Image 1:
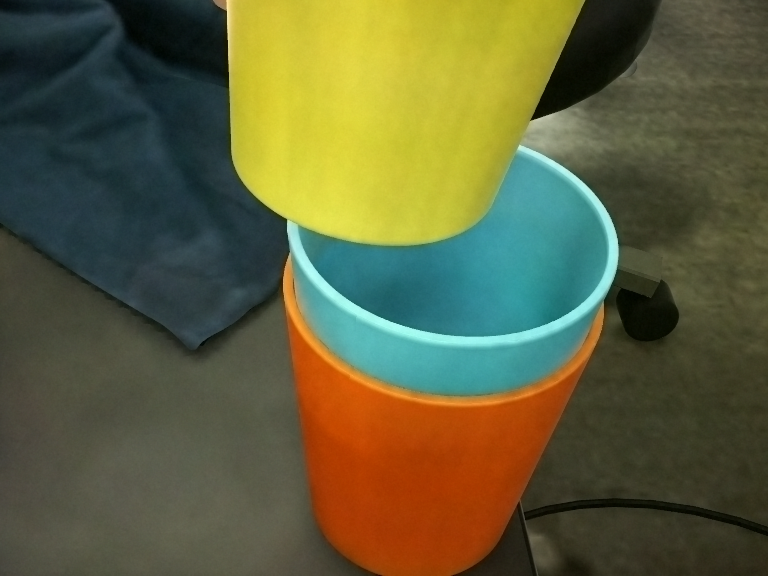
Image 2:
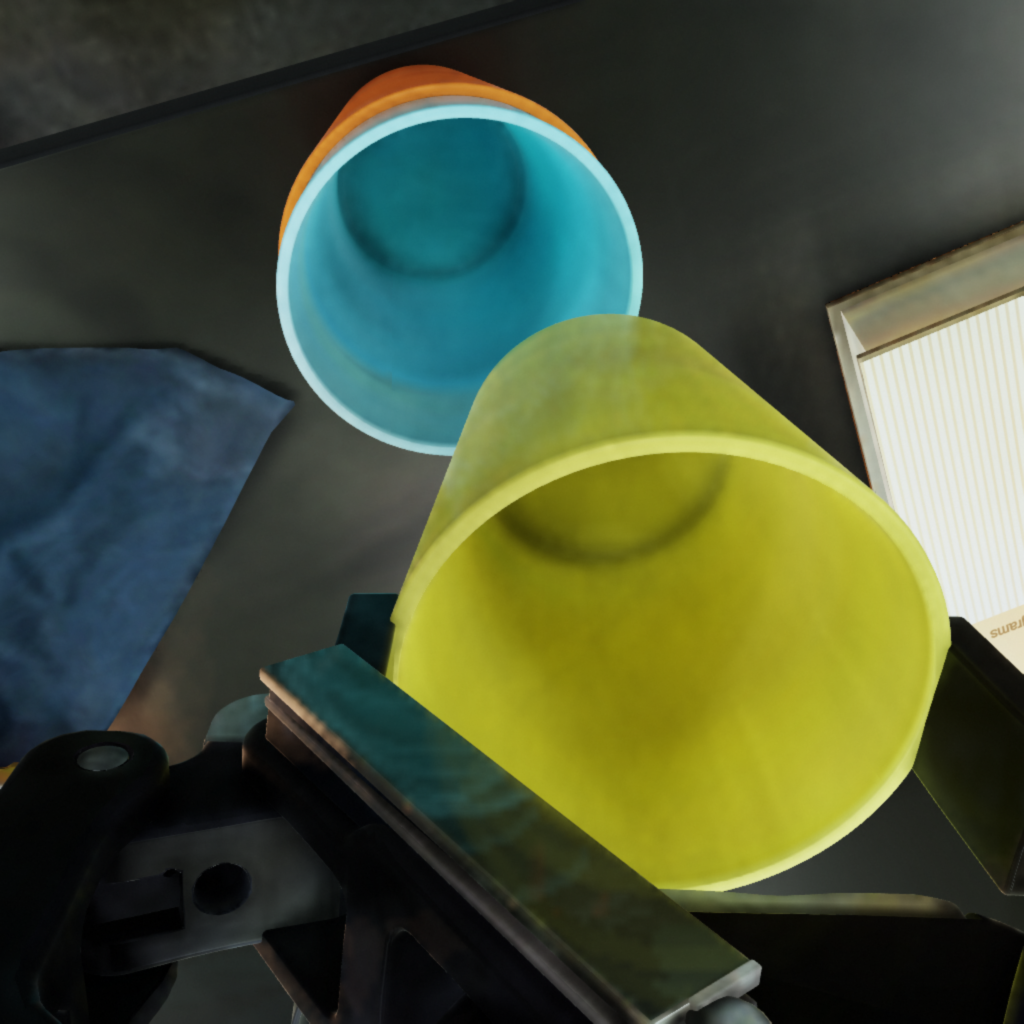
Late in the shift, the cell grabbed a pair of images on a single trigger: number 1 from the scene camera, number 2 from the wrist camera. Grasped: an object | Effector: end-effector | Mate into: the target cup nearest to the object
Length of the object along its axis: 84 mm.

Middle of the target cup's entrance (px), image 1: (453, 226)
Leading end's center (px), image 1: (363, 172)
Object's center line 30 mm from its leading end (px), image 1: (389, 44)
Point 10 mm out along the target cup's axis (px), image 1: (459, 193)
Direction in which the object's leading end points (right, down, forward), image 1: [-0.18, 0.79, 0.59]
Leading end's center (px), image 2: (602, 443)
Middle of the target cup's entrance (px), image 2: (463, 296)
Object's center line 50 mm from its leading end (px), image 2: (633, 570)
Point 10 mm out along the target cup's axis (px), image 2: (468, 314)
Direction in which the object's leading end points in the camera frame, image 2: [-0.03, -0.47, 0.88]
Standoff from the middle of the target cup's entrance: 31.0 mm
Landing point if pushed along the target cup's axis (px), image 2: (573, 377)
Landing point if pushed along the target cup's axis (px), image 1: (352, 281)
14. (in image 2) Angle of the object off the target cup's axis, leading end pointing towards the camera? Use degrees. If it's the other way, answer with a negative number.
-6
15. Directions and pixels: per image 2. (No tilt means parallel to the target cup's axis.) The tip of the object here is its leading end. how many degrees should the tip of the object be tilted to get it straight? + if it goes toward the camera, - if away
+6°
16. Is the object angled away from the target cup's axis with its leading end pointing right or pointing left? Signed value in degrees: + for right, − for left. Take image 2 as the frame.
5
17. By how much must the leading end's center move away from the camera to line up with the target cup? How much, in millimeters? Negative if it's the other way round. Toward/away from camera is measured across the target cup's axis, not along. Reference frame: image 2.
-27.7
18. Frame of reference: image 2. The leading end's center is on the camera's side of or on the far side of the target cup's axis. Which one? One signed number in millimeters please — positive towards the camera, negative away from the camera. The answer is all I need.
-27.7
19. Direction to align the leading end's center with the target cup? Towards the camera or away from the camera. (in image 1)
Away
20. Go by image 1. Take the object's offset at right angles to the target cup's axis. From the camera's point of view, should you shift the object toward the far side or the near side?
The far side
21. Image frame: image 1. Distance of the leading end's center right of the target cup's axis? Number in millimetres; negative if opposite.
-21.5
